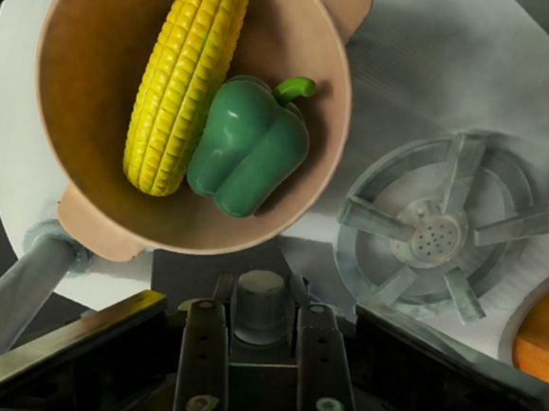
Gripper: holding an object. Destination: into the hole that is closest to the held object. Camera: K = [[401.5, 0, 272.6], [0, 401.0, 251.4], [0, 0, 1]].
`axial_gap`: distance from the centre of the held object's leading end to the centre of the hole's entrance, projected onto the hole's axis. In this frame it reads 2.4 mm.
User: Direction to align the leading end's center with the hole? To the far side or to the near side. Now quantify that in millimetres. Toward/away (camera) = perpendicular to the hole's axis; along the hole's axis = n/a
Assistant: far side, 5 mm
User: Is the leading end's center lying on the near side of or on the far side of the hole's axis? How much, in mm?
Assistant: near side, 5 mm
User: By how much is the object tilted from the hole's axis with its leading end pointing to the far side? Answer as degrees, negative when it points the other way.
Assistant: -1
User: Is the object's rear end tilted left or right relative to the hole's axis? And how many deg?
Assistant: right, 3 degrees
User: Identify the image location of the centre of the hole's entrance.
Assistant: [260, 324]
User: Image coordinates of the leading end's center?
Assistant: [260, 327]
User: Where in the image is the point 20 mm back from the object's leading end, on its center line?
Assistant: [260, 289]
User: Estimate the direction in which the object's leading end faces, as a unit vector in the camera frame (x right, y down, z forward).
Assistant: [-0.02, 0.89, 0.46]
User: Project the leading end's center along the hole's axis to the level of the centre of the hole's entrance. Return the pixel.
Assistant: [260, 331]
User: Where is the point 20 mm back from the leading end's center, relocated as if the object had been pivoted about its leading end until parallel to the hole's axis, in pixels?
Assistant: [258, 289]
